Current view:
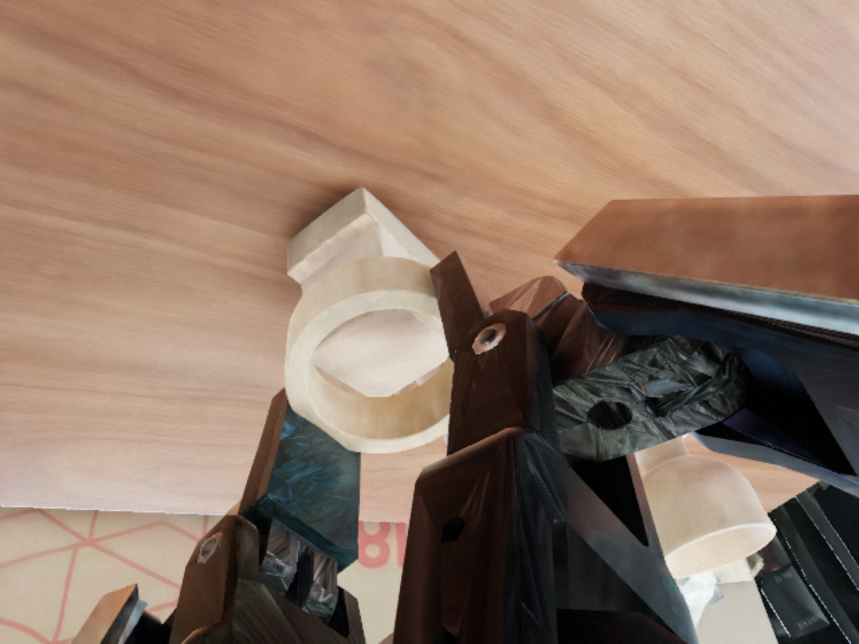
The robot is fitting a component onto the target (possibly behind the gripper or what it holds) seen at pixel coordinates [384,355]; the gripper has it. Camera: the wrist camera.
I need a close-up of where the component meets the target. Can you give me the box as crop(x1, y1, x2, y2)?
crop(120, 70, 550, 500)
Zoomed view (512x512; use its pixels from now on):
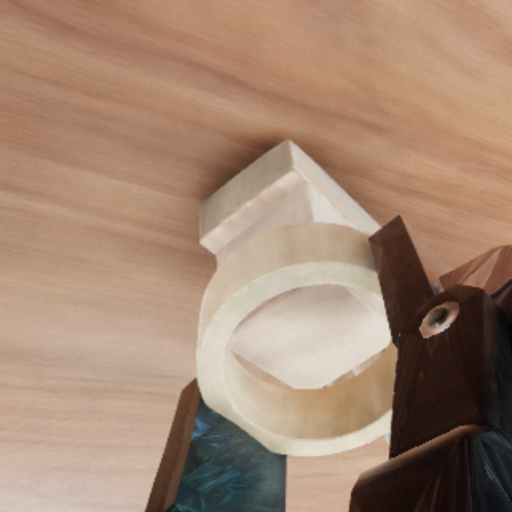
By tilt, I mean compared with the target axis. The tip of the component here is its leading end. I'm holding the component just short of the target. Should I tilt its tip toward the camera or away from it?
Toward the camera.
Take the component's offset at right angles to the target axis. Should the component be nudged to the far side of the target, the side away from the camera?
Yes
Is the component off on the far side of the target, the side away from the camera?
No
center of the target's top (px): (314, 340)
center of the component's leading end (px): (311, 319)
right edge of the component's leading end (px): (417, 300)
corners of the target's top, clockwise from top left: (216, 344), (323, 268), (406, 336), (307, 398)
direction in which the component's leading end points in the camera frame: [-0.17, -0.52, 0.84]
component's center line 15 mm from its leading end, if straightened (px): (322, 382)
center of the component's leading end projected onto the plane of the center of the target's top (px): (306, 291)
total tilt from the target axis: 13.4 deg
